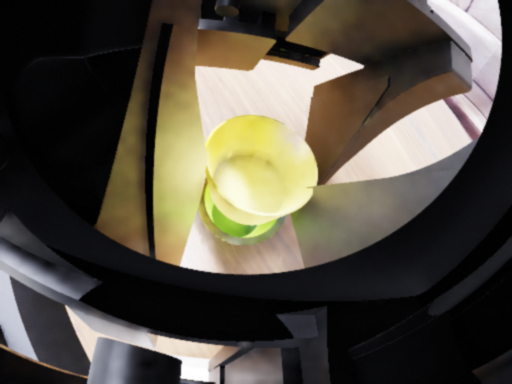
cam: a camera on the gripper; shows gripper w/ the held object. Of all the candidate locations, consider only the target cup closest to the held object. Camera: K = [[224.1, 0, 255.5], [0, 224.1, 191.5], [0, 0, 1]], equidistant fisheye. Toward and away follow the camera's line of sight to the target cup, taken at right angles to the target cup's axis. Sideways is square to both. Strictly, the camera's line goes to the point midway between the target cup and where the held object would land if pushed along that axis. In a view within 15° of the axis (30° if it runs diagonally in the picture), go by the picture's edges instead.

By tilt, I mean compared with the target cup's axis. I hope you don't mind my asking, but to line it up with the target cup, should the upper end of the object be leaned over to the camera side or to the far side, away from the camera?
Camera side

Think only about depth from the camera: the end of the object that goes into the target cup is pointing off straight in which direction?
Toward the camera
